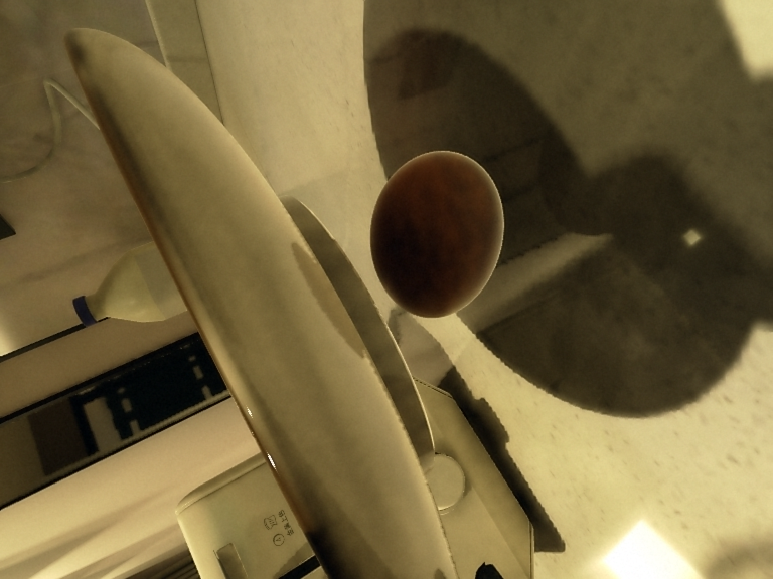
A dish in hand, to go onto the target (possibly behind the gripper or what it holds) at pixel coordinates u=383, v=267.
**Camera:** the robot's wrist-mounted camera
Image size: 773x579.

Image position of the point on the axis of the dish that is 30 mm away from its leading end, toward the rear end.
(255,386)

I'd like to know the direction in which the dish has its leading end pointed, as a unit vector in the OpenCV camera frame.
[0.85, -0.43, 0.29]

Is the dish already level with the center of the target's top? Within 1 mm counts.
No

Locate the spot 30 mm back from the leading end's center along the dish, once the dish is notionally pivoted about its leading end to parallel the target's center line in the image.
(254,382)

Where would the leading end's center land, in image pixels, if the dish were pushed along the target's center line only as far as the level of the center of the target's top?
(409,307)

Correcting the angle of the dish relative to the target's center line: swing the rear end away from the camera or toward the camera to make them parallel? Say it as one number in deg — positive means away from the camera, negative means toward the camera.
-1

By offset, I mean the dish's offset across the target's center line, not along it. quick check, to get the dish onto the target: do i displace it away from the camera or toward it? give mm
away from the camera, 6.7 mm

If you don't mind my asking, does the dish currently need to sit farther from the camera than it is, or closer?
farther

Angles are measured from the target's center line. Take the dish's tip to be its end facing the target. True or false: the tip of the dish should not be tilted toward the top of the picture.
True

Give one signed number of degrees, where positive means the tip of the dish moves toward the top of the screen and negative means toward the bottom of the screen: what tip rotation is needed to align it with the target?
-2

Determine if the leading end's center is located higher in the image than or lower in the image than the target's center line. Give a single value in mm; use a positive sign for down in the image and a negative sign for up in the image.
+14.5

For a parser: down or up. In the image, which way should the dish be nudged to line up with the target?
up
